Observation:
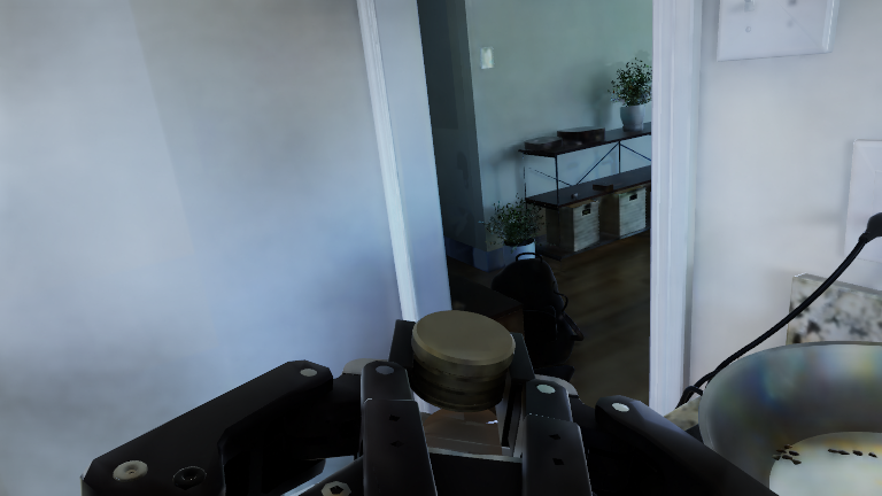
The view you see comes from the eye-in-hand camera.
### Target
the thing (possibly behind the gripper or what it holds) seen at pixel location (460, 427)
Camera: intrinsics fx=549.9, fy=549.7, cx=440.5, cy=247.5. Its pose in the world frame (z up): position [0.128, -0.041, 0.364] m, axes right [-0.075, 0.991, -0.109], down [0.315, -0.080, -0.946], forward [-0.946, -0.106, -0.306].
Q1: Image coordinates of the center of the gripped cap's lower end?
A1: (456, 380)
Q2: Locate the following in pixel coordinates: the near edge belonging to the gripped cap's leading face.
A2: (459, 412)
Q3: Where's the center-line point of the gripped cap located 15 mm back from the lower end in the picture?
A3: (463, 338)
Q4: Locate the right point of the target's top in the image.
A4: (499, 422)
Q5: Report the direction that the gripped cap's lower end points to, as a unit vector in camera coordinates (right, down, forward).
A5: [-0.13, 0.93, 0.35]
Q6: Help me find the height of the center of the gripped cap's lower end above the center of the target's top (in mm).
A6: 16.4 mm
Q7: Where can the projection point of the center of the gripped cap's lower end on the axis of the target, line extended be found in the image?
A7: (455, 382)
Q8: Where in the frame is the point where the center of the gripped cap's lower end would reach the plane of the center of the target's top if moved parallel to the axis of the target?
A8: (461, 425)
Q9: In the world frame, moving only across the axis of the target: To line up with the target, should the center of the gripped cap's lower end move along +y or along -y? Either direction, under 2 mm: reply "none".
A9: none
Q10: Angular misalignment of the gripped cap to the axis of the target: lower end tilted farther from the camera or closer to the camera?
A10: farther
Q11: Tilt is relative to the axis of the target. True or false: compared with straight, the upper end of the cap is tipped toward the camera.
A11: True
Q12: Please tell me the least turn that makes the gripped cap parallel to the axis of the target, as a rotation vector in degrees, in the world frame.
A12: [14, -2, 0]
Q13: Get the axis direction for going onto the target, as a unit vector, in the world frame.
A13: [0.00, 0.00, -1.00]
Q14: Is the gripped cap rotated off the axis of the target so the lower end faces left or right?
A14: left
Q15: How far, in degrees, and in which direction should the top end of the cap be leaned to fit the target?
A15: 13° to the left
